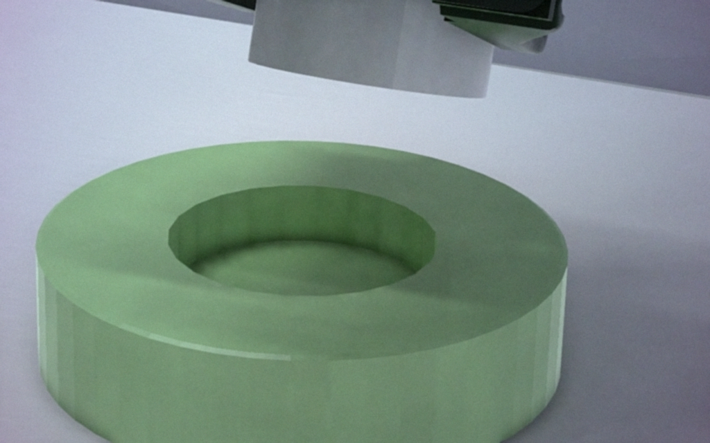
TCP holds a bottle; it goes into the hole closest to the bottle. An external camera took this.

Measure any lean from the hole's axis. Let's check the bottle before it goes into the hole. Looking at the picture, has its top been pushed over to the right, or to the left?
Right

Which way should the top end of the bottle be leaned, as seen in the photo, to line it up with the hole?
Left

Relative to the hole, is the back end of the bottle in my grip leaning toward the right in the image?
Yes

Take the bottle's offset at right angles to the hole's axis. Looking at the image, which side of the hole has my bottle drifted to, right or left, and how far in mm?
Right, 12.2 mm

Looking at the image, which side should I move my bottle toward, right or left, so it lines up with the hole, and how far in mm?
Left, 12.2 mm

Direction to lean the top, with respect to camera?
Toward the camera.

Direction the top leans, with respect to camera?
Away from the camera.

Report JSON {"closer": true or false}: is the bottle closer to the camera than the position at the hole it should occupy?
{"closer": false}
